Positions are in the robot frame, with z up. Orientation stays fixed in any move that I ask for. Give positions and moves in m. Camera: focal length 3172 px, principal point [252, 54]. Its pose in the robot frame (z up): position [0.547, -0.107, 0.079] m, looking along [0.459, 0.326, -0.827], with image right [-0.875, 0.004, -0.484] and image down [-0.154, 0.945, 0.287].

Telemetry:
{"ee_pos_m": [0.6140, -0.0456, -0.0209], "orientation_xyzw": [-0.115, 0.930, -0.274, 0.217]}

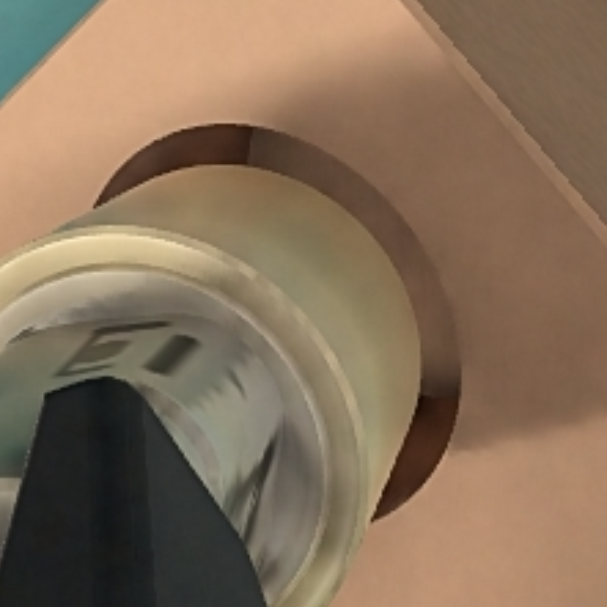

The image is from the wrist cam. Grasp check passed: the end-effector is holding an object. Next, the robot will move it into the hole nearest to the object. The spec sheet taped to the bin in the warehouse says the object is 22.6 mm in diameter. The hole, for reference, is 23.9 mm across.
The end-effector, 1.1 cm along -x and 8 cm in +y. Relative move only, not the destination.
[-0.0110, 0.0800, 0.0000]
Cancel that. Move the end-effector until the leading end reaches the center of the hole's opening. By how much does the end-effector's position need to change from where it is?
[0.0014, 0.0016, -0.0054]
